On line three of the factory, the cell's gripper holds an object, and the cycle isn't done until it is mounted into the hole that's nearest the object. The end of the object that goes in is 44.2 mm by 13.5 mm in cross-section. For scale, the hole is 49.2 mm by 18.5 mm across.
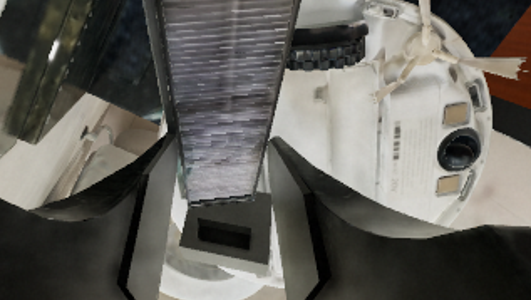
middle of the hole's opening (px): x=222, y=233
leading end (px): x=216, y=195
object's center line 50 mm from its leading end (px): x=216, y=154
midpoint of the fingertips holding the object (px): x=220, y=132
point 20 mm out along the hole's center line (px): x=221, y=225

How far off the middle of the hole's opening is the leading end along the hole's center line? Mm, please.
Unclear at this size: roughly 85 to 117 mm. A closer look would settle it.
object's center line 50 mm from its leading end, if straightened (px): x=210, y=154
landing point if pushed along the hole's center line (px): x=222, y=245

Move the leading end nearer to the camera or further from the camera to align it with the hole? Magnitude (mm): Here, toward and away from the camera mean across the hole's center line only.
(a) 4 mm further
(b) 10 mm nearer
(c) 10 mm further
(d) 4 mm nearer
c

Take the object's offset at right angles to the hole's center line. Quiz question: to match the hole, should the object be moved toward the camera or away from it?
Away from it

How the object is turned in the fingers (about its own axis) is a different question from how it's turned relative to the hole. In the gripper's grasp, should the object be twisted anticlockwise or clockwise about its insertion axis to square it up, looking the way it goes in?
Clockwise

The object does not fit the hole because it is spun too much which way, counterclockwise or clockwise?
counterclockwise

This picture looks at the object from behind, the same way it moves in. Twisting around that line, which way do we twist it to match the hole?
Clockwise.

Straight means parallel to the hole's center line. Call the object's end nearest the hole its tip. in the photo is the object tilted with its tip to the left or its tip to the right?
left
